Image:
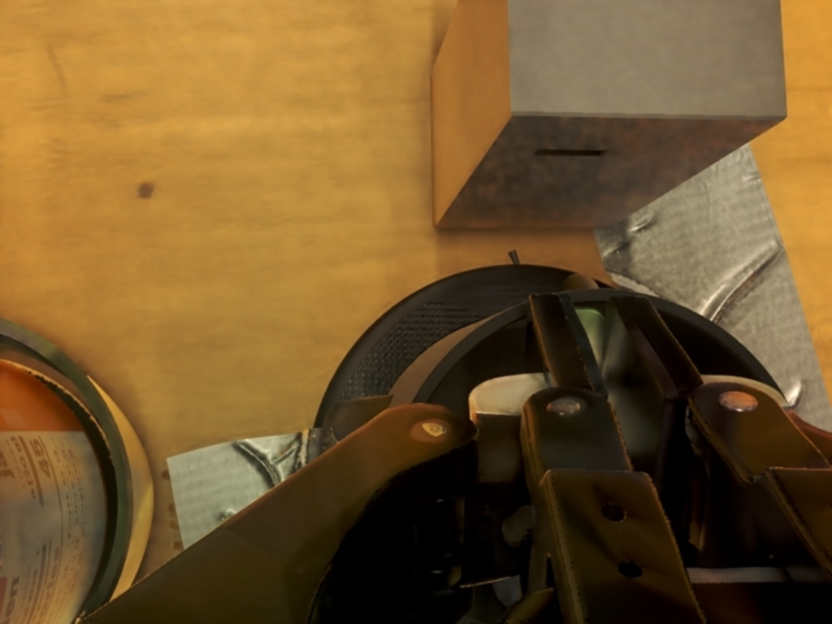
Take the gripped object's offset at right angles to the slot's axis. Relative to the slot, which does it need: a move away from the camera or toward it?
toward
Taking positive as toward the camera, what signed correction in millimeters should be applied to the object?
+3.4 mm
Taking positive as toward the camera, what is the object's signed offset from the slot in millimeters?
-3.4 mm
